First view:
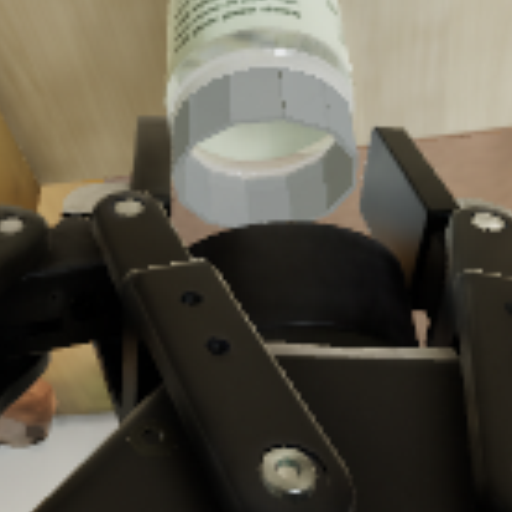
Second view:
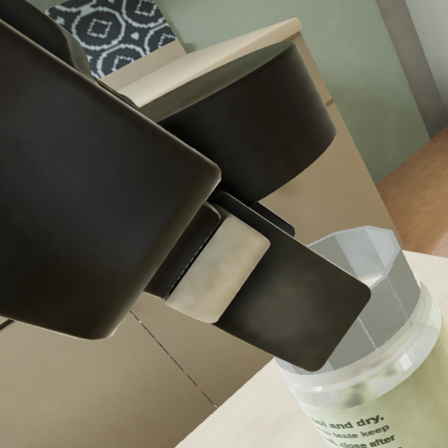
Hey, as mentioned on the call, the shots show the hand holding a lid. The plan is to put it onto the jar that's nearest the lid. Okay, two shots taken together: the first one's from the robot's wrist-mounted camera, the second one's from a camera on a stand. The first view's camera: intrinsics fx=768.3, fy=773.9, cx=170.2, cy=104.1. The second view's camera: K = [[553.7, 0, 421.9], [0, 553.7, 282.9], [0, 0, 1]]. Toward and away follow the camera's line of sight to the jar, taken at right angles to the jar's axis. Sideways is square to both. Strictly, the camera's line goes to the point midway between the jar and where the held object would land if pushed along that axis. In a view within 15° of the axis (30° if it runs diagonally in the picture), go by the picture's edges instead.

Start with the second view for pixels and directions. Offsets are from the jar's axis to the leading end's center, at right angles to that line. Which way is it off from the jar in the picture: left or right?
Left
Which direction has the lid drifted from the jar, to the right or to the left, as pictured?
It has drifted to the left.
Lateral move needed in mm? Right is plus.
5.1 mm
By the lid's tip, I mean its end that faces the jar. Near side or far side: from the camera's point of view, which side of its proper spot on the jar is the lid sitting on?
Near side
